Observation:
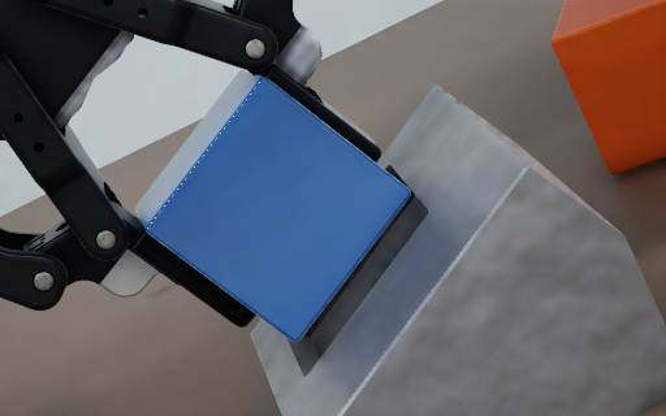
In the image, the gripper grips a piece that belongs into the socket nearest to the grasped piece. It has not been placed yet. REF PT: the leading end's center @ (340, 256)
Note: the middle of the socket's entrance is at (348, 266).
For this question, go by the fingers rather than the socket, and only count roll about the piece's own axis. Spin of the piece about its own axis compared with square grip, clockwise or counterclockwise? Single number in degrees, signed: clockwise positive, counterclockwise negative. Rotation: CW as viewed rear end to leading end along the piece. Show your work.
Across its leading end, its midline runs from (284, 329) to (396, 183)
Square in the fingers, that would run from (283, 327) to (397, 184)
So it's rolled about 6° counterclockwise
Answer: -6
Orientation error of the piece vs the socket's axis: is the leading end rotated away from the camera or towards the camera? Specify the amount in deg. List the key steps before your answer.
If it were straight, the piece would be seen about 73° from end-on
It's seen about 78° from end-on
Its rear end leans 78 - 73 = 5° away from the camera, so its leading end points towards the camera
Answer: Towards, 5°
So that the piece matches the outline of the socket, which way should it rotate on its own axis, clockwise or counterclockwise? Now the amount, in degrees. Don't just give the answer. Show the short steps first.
Across its leading end, its midline runs from (284, 329) to (396, 183)
Matched to the socket, that would run from (283, 327) to (397, 184)
So it's rolled about 6° counterclockwise
Answer: Clockwise, 6°
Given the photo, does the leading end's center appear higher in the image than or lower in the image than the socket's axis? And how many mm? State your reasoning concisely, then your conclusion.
Leading end at (340, 256), socket at (348, 266)
Gap along the axis ≈ 3.4 mm
Pushed straight in, it lands at (350, 263)
Its miss has a component of 3.5 px up in the image
Scale that way ≈ 3.74 px/mm
Offset = 3.5 / 3.74 = 0.9 mm
Answer: Higher, 0.9 mm
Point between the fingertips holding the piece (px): (317, 240)
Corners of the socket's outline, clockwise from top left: (389, 163), (429, 211), (304, 378), (276, 315)
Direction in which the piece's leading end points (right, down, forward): [0.78, 0.60, 0.19]
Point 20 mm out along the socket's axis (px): (289, 225)
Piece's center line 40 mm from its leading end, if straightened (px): (219, 173)
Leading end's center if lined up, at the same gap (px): (338, 259)
